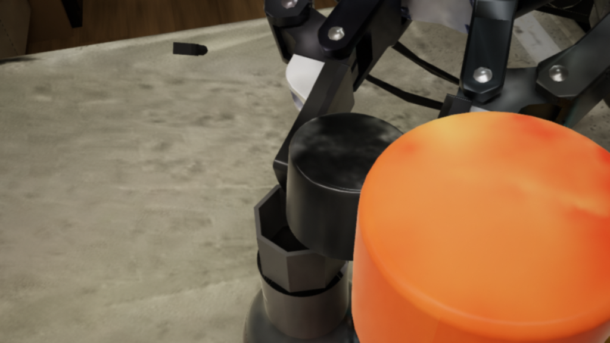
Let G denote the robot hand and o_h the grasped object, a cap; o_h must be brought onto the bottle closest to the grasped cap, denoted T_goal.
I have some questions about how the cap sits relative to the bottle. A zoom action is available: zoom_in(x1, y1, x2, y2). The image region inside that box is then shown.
zoom_in(180, 0, 520, 340)
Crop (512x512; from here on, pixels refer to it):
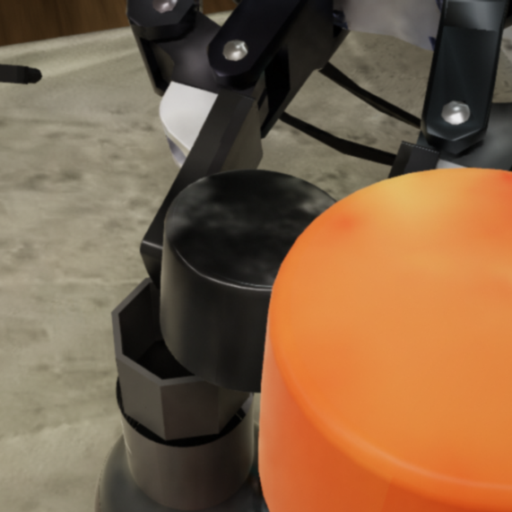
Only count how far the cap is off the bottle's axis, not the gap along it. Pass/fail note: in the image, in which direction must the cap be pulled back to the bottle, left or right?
Left
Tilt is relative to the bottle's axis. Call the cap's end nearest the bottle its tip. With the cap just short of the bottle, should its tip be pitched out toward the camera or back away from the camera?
Back away from the camera
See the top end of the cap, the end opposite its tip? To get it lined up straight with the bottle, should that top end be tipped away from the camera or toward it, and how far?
Toward the camera, 7.8 degrees.
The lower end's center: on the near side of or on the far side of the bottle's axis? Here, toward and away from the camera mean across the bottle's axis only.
Near side
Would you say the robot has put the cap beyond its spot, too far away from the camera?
No
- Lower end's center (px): [248, 324]
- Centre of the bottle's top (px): [180, 325]
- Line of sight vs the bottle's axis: 36.2 deg
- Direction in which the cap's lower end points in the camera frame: [-0.05, 0.74, 0.67]
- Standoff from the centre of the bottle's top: 7.8 mm
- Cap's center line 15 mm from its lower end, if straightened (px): [250, 272]
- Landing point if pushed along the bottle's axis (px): [247, 348]
